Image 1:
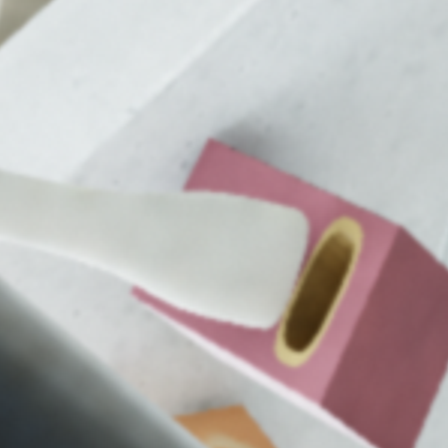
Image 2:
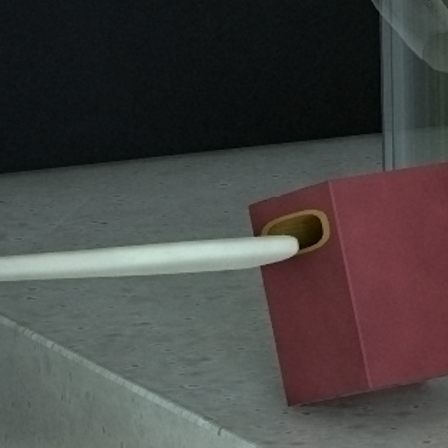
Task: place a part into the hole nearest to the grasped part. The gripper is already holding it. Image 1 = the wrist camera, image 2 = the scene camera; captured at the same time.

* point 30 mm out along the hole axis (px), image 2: (184, 251)
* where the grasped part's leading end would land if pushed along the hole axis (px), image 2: (297, 247)
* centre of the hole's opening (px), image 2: (294, 234)
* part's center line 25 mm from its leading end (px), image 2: (194, 256)
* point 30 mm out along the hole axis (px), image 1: (245, 229)
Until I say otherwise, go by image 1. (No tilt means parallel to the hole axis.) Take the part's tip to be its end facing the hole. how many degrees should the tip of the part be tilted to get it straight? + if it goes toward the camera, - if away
+6°
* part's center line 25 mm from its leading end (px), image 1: (217, 254)
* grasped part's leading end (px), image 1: (288, 270)
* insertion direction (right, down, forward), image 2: [0.81, -0.13, 0.57]
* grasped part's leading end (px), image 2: (271, 251)
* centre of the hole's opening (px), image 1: (319, 290)
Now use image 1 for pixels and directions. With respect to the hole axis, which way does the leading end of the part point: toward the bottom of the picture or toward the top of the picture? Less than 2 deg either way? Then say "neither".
up
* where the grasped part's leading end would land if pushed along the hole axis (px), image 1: (305, 284)
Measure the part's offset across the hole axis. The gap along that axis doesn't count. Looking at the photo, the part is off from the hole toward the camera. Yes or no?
No
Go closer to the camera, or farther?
Closer.
